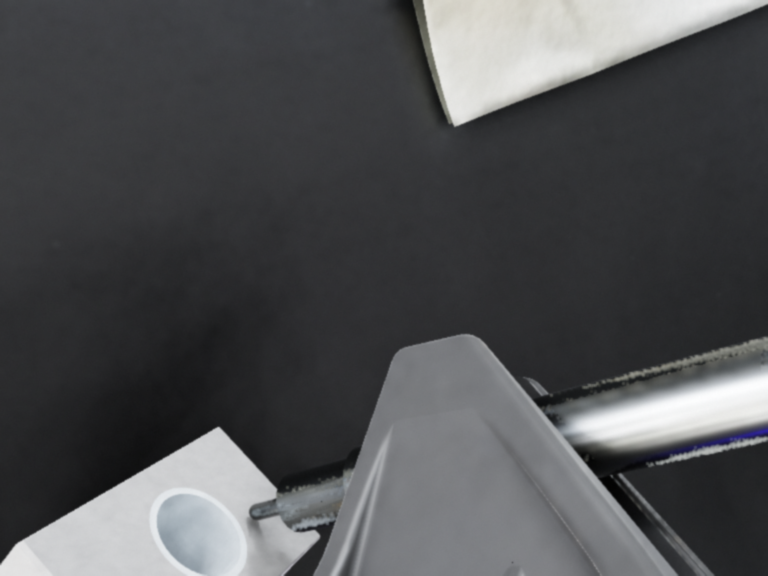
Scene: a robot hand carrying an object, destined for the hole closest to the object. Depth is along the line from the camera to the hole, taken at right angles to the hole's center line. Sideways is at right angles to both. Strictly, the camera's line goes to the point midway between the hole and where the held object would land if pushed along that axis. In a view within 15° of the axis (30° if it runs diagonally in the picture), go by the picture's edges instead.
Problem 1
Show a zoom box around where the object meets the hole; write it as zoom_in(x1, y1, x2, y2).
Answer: zoom_in(80, 286, 370, 576)
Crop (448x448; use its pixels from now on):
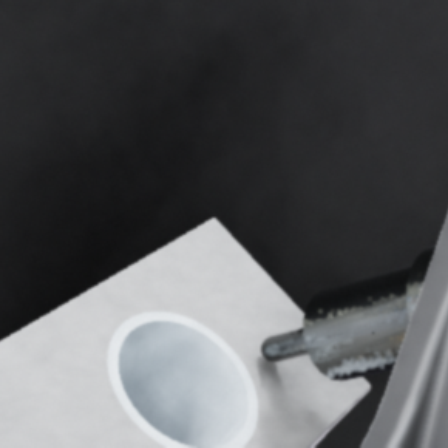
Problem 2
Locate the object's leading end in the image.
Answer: [264, 350]
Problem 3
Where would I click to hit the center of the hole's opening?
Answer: [185, 382]
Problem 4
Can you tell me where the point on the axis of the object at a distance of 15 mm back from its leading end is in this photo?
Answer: [385, 322]
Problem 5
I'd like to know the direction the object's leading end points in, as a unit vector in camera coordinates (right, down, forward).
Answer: [-0.76, 0.31, 0.58]
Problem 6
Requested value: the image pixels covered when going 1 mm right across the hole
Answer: 11.9
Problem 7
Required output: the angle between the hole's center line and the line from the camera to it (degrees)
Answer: 48 deg
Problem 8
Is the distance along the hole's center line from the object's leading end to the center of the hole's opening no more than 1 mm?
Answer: Yes
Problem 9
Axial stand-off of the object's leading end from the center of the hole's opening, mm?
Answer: 1 mm
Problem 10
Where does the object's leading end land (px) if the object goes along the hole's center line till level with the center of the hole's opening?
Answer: [260, 356]
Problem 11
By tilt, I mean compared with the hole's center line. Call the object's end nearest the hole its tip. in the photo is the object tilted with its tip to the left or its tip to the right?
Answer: left
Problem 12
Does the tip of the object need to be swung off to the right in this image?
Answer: Yes.
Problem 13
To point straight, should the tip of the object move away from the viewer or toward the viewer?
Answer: toward
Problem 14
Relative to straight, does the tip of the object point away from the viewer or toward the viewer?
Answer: away
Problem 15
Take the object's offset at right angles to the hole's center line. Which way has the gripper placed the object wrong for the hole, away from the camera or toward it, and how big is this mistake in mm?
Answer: Away from the camera, 9 mm.
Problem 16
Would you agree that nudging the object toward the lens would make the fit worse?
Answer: No
